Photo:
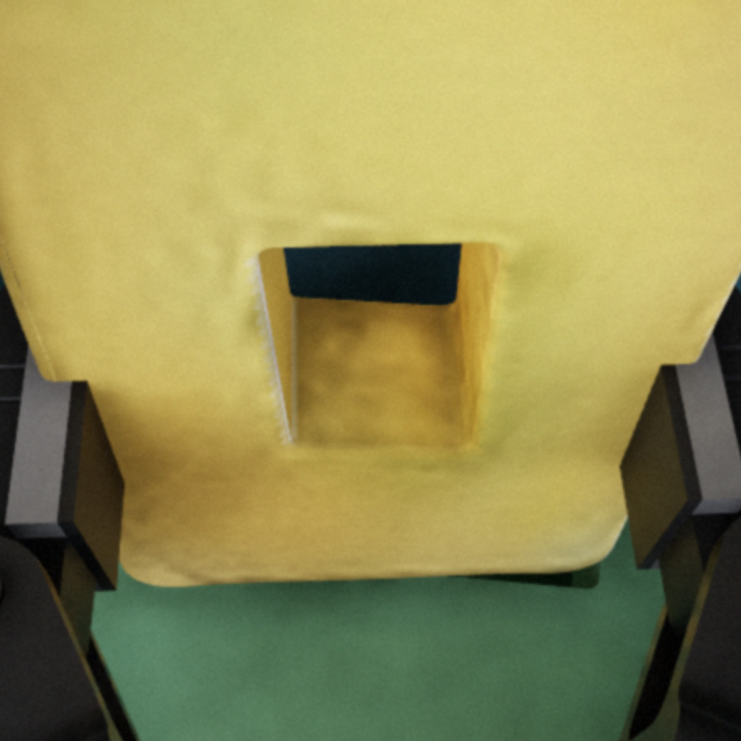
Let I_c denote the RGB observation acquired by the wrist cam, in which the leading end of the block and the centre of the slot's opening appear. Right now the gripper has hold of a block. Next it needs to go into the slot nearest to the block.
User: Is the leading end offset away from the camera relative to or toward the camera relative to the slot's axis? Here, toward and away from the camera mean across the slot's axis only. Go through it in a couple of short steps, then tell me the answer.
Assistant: Leading end at (368, 510), slot at (371, 480)
Gap along the axis ≈ 10.1 mm
Pushed straight in, it lands at (371, 530)
Its miss has a component of 49.0 px toward the camera
Scale that way ≈ 5.64 px/mm
Offset = 49.0 / 5.64 = 8.7 mm
Answer: Toward

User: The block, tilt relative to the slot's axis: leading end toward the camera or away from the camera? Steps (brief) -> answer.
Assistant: If it were straight, the block would be seen about 19° from end-on
It's seen about 28° from end-on
Its tail end leans 28 - 19 = 9° away from the camera, so its leading end points toward the camera
Answer: Toward

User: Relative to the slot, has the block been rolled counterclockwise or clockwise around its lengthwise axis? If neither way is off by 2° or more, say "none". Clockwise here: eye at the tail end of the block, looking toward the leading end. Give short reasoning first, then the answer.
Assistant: Across its leading end, its midline runs from (159, 518) to (571, 503)
Matched to the slot, that would run from (164, 488) to (573, 533)
So it's rolled about 9° counterclockwise
Answer: Counterclockwise

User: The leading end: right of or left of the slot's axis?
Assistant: Left

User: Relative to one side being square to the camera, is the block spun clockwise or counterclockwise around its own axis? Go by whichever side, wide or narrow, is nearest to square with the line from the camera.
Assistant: Counterclockwise

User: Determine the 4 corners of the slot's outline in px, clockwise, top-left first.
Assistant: (165, 381), (603, 418), (599, 590), (128, 546)

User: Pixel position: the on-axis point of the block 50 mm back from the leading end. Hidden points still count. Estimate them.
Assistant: (374, 312)

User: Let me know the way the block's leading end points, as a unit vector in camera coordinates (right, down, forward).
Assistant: [-0.05, 0.56, 0.83]
